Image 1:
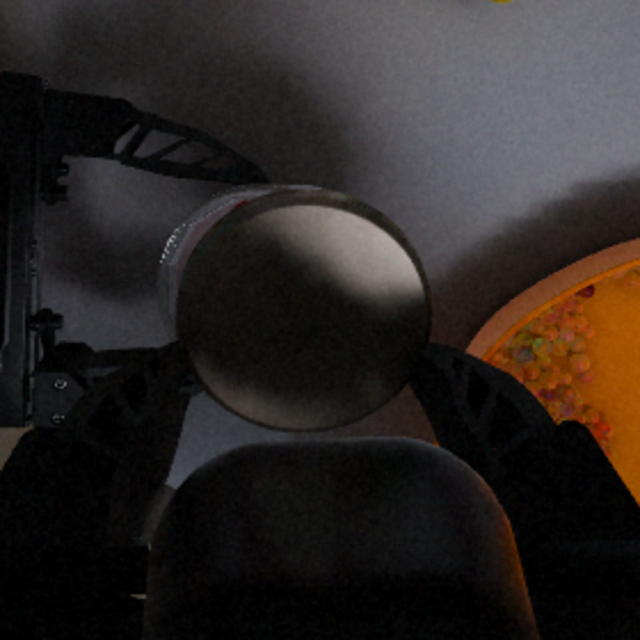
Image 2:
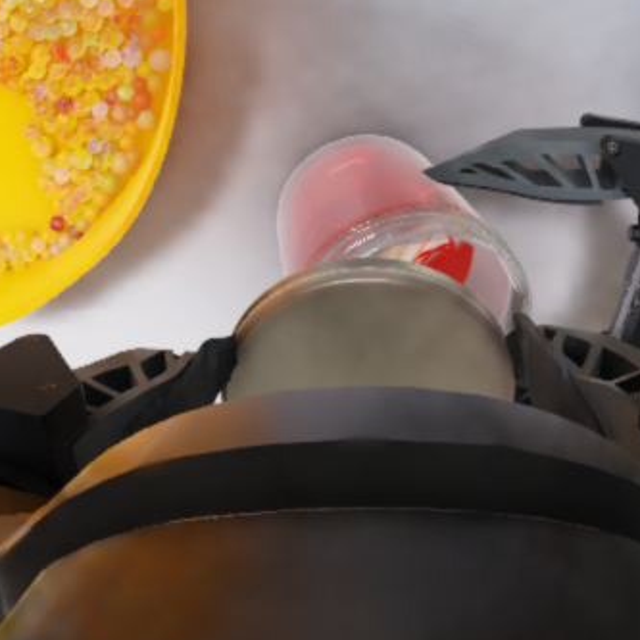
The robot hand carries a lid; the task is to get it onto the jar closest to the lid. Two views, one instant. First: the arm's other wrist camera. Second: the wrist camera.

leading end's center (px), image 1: [304, 312]
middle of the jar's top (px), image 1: [255, 295]
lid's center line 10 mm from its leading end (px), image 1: [305, 324]
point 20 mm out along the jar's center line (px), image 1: [239, 307]
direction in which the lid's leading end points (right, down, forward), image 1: [-0.05, -0.29, 0.96]
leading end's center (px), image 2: [367, 389]
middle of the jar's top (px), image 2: [422, 339]
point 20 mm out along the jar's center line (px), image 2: [441, 379]
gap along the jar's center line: 19 mm
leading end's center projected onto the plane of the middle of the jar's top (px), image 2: [354, 348]
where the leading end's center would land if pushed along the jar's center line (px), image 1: [314, 300]
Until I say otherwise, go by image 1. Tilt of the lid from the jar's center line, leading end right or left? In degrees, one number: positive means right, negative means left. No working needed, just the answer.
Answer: -12
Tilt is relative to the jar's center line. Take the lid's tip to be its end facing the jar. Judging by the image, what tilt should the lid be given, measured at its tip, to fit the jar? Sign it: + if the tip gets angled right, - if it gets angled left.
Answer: 12°
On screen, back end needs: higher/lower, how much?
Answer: Higher, 9°
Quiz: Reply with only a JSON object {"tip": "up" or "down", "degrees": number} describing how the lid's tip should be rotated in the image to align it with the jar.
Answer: {"tip": "down", "degrees": 9}
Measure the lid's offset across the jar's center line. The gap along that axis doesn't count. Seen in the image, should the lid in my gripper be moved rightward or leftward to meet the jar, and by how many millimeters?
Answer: Leftward, 23 mm
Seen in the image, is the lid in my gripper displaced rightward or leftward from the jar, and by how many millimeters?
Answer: Rightward, 23 mm
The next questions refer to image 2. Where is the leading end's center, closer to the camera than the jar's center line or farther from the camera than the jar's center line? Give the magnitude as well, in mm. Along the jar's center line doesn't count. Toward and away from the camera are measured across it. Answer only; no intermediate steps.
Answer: closer, 8 mm
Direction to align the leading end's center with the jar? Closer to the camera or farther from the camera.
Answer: farther
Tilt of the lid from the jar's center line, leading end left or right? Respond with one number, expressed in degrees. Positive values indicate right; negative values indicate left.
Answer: 9
